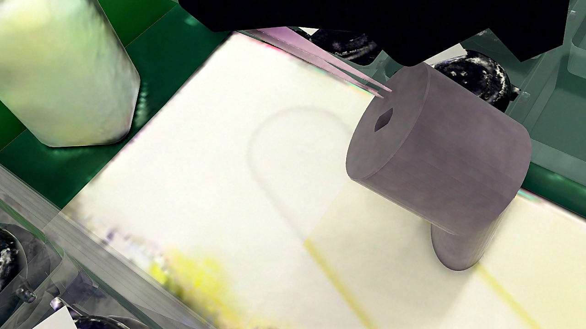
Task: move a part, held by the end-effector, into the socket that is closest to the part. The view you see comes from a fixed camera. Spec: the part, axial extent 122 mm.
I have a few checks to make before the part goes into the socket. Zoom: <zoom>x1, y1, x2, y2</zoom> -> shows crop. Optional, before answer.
<zoom>330, 50, 440, 160</zoom>
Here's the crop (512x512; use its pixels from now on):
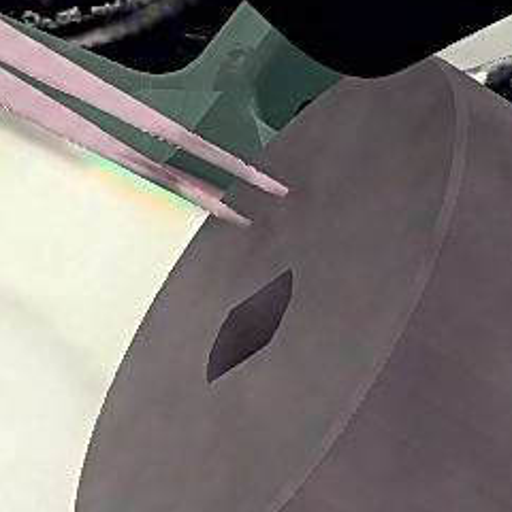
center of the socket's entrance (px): (249, 326)
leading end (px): (266, 209)
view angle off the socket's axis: 70°
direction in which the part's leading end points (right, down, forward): [0.88, 0.44, 0.19]
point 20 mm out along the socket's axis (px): (11, 185)
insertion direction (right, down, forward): [0.85, 0.46, 0.24]
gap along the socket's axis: 2.0 mm
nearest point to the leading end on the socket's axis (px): (226, 312)

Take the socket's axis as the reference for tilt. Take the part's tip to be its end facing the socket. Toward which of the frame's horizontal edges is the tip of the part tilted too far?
Toward the top edge

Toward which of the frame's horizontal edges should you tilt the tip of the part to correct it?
Toward the bottom edge

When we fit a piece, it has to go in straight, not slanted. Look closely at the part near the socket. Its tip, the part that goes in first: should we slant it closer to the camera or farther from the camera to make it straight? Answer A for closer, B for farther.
B

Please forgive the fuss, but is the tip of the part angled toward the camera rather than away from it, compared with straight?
Yes

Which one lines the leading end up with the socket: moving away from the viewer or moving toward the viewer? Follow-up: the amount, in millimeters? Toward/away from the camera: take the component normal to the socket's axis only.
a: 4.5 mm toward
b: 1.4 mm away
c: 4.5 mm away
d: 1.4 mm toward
a

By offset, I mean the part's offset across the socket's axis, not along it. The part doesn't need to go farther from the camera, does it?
No, it doesn't.
